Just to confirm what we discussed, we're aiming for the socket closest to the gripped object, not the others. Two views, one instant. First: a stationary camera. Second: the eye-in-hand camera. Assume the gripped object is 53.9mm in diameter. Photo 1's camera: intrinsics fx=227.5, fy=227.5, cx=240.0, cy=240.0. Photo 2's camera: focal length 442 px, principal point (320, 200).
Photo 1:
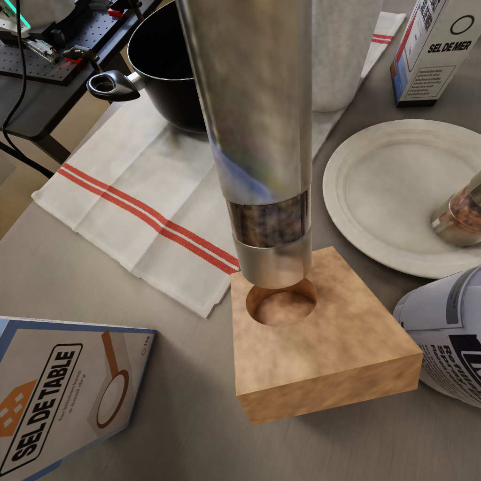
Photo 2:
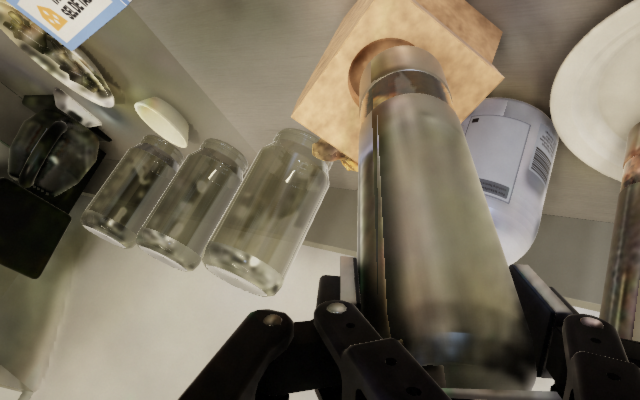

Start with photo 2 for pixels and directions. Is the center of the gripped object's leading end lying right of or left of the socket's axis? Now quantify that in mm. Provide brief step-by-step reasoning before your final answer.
Leading end at (401, 85), socket at (388, 80)
Gap along the axis ≈ 27.3 mm
Pushed straight in, it lands at (398, 74)
Its miss has a component of 11.5 px right
Scale that way ≈ 1.46 px/mm
Offset = 11.5 / 1.46 = 7.9 mm
Answer: right, 7.9 mm
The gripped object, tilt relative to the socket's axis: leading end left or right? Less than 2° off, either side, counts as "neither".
neither
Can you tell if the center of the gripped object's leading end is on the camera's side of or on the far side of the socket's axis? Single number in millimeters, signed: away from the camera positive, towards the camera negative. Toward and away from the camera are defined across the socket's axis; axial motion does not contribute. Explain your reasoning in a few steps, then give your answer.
Photo 2: leading end at (401, 85), socket at (388, 80)
Photo 1: leading end at (275, 263), socket at (280, 296)
Let g be the gap along the axis, d the offset away from photo 2's camera, and s the offset to the right in photo 2
s ≈ 7.9 mm
In photo 2 it looks 5.2 mm out along the axis: 0.29 g + 0.96 d - 0.04 s = 5.2
In photo 1 it looks 25.0 mm out along the axis: 0.72 g - 0.43 d + 0.55 s = 25.0
Solving: g = 27.2 mm, d = -2.5 mm
Answer: -2.5
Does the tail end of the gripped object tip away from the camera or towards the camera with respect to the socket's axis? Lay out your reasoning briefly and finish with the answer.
If it were straight, the gripped object would be seen about 18° from end-on
It's seen about 26° from end-on
Its tail end leans 26 - 18 = 8° away from the camera, so its leading end points towards the camera
Answer: away
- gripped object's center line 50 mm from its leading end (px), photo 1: (268, 205)
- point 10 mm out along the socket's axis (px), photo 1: (277, 287)
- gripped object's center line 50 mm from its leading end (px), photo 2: (407, 125)
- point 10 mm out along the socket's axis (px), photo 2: (388, 84)
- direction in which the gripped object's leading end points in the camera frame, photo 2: [0.08, -0.64, 0.77]
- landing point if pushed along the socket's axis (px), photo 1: (281, 289)
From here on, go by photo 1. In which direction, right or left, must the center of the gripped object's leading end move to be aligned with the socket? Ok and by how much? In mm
left, 2.9 mm
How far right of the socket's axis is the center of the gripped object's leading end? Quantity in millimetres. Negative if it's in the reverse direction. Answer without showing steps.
2.9
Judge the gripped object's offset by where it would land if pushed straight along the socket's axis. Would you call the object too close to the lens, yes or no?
No
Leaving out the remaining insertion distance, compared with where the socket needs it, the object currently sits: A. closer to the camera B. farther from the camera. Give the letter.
B
